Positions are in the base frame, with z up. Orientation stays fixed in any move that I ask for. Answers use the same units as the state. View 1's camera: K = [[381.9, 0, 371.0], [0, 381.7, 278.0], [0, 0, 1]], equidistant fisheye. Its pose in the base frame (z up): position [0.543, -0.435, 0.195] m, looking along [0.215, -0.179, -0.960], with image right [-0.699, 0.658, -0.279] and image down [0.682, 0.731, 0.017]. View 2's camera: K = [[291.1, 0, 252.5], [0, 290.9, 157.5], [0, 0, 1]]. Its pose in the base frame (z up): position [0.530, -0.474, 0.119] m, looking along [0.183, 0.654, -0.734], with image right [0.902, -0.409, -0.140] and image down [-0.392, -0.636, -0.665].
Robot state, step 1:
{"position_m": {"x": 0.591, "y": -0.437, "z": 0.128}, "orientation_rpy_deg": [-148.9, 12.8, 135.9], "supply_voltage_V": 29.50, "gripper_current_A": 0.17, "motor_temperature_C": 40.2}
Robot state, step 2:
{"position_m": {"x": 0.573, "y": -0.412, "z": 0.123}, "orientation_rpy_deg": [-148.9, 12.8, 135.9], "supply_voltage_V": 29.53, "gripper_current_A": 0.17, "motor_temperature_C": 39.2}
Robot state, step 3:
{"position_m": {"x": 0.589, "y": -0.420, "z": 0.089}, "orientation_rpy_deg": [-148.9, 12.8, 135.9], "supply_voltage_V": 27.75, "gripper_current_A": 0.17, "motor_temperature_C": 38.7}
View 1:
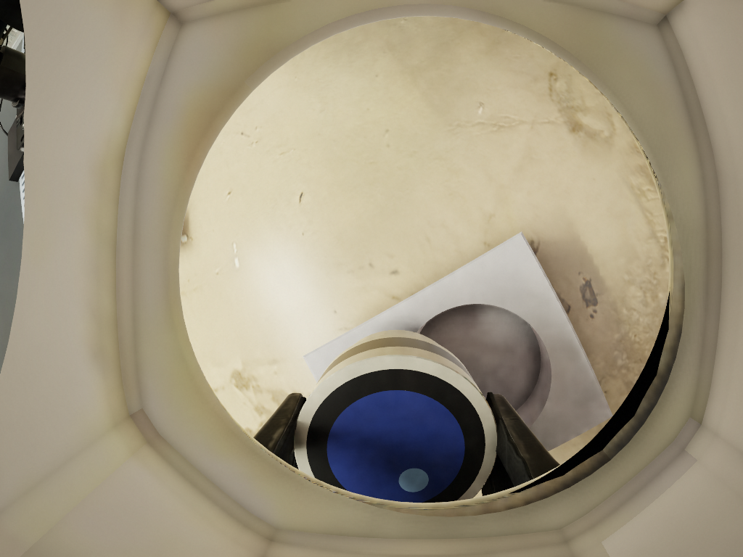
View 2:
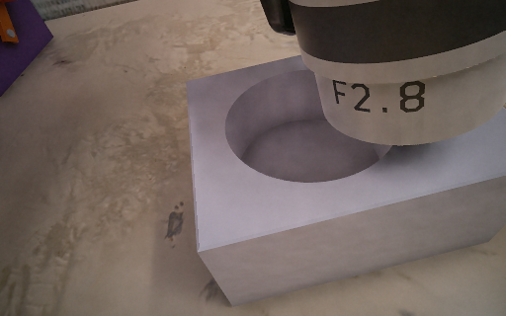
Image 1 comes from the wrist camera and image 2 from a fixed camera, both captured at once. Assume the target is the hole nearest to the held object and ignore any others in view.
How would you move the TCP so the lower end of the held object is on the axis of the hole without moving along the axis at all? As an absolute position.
{"x": 0.565, "y": -0.403, "z": 0.089}
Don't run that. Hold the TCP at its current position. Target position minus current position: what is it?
{"x": 0.000, "y": 0.000, "z": 0.000}
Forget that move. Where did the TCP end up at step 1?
{"x": 0.591, "y": -0.437, "z": 0.128}
